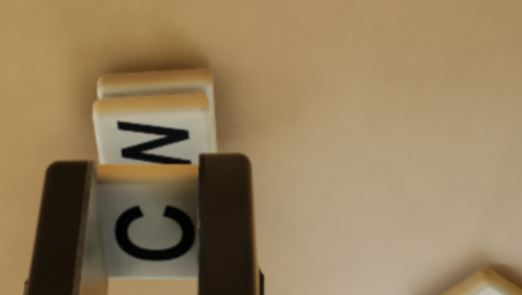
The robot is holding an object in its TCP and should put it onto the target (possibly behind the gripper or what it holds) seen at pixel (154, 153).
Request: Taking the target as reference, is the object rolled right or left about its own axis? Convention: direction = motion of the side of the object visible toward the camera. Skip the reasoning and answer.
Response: right

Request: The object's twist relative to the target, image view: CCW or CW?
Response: CW

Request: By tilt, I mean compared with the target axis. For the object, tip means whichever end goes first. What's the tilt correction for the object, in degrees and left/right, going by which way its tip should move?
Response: 2° left

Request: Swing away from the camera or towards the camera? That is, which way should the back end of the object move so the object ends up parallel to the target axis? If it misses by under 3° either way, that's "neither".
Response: away

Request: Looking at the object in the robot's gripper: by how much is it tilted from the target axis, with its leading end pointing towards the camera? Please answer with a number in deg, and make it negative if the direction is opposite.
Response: -11

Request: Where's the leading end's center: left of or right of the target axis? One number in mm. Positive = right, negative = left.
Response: 0.2

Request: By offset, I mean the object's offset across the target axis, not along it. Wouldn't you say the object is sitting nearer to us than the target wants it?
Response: Yes

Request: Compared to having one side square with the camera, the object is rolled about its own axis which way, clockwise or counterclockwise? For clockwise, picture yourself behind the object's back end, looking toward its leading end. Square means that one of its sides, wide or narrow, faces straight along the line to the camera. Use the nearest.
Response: counterclockwise

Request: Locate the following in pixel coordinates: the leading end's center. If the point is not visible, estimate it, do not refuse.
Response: (155, 213)

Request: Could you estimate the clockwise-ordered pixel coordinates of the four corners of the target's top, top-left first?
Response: (90, 113), (209, 107), (214, 190), (103, 195)

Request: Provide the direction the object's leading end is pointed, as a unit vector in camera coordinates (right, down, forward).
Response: [0.07, -0.47, 0.88]

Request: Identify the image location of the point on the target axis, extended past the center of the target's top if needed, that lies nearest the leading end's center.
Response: (153, 234)

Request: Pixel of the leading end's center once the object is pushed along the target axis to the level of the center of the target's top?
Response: (156, 132)
